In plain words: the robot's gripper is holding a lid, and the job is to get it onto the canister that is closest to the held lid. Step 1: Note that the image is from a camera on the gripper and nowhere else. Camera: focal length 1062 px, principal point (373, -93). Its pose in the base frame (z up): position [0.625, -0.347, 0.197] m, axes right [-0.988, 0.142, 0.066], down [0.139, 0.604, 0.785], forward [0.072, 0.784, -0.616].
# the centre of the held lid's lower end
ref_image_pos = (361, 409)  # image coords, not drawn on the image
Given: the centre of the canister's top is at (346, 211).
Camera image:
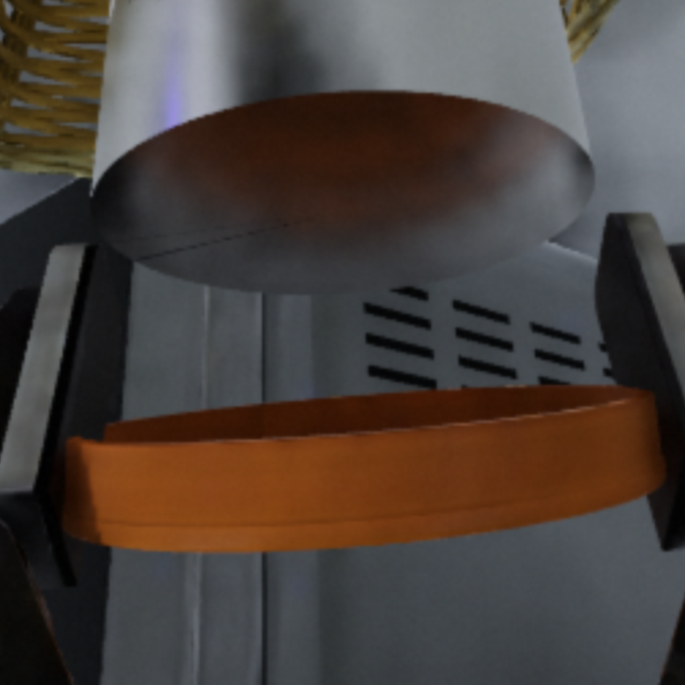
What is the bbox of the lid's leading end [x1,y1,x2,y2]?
[66, 384, 651, 444]

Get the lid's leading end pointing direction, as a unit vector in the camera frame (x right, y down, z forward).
[-0.07, -0.93, 0.37]

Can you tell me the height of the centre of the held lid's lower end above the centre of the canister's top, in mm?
26.0

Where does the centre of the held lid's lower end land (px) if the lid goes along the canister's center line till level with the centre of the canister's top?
(351, 220)

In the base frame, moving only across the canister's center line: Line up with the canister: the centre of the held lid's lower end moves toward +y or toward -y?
-y

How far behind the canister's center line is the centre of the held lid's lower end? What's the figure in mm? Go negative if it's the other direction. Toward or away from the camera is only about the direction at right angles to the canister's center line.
3.6

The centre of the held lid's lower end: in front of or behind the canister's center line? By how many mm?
3.6 mm behind

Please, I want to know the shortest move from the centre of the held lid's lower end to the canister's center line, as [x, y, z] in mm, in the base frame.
[0.2, -3.7, 0.0]

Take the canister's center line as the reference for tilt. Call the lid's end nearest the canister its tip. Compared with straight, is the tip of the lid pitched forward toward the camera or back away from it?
The tip is pitched forward toward the camera.

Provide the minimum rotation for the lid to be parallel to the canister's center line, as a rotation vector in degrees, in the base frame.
[16, -2, 0]

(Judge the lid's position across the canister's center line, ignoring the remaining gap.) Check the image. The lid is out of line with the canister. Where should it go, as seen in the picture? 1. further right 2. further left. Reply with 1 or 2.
2

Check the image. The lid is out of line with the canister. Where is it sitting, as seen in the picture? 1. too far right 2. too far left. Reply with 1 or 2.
1
